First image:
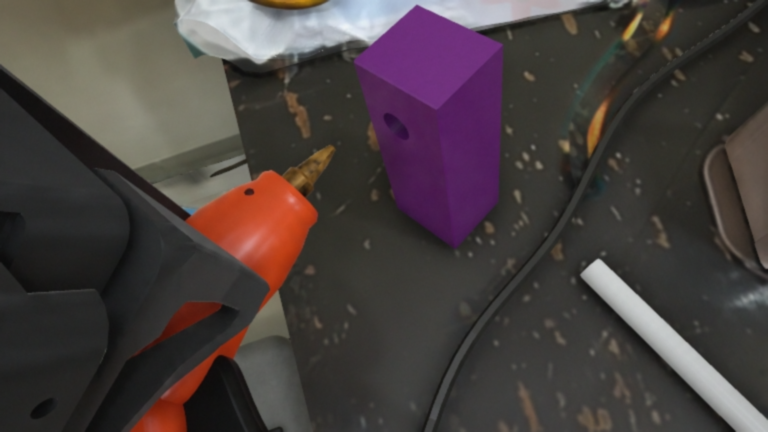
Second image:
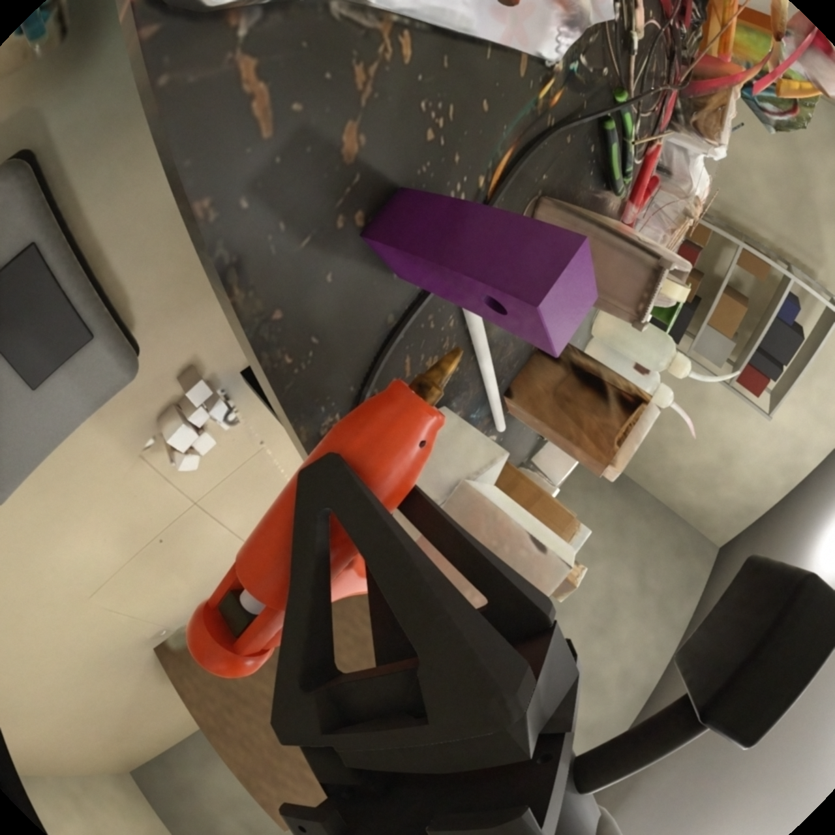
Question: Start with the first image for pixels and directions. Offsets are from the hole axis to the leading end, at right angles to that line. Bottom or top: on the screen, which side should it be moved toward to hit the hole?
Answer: bottom
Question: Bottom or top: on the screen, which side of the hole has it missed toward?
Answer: top
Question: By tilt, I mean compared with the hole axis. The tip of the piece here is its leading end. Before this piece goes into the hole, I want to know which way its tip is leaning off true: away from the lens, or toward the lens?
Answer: Toward the lens
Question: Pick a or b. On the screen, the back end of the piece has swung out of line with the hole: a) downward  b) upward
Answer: a
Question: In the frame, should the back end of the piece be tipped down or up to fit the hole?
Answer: up
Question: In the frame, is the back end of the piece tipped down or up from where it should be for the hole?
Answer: down
